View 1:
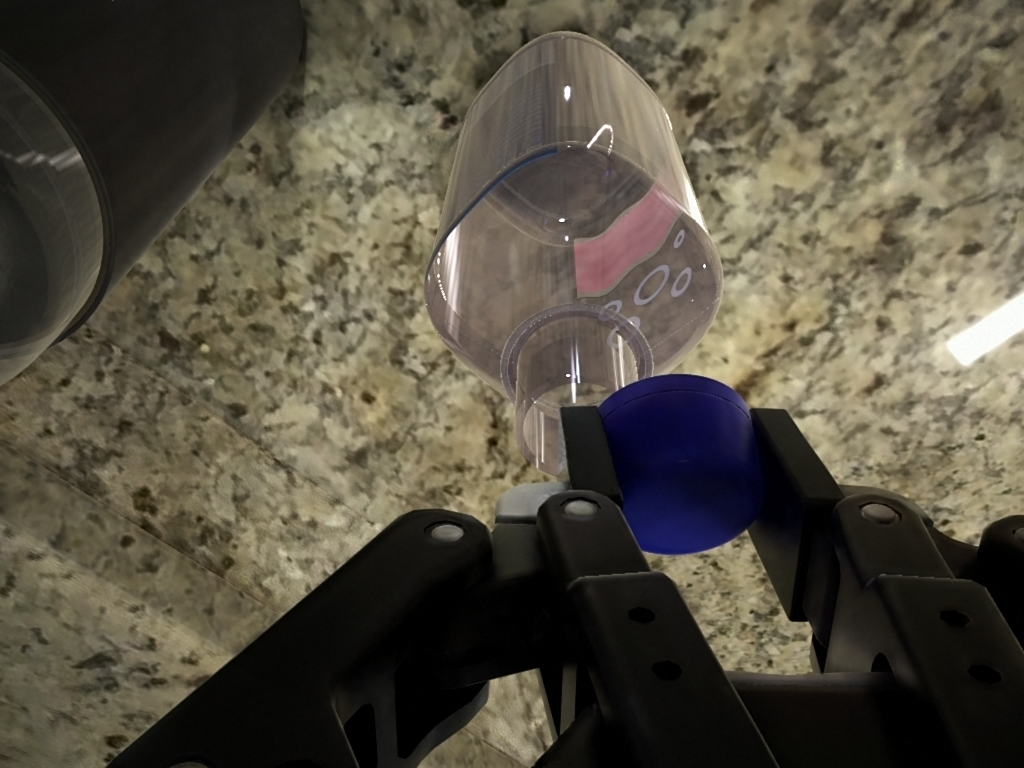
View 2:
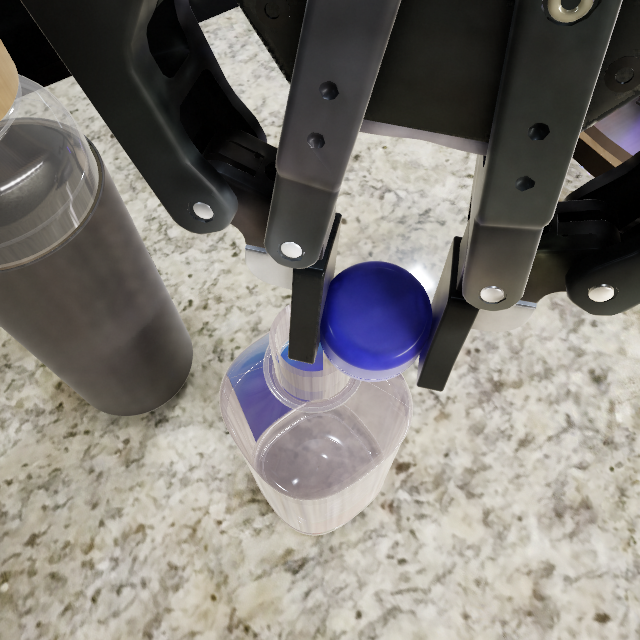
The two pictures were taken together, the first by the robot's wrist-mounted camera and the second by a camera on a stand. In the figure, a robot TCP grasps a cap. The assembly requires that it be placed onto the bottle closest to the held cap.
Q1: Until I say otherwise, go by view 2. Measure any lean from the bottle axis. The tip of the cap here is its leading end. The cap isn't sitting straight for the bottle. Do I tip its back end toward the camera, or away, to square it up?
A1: Away

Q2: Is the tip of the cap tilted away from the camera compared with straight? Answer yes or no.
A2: yes

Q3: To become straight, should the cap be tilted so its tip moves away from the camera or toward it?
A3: It should be tilted so its tip moves toward the camera.

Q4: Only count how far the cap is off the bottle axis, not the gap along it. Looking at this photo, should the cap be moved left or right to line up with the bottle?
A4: It should be moved left.

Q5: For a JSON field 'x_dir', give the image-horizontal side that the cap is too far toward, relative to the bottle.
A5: right

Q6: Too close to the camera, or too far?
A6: Too far.
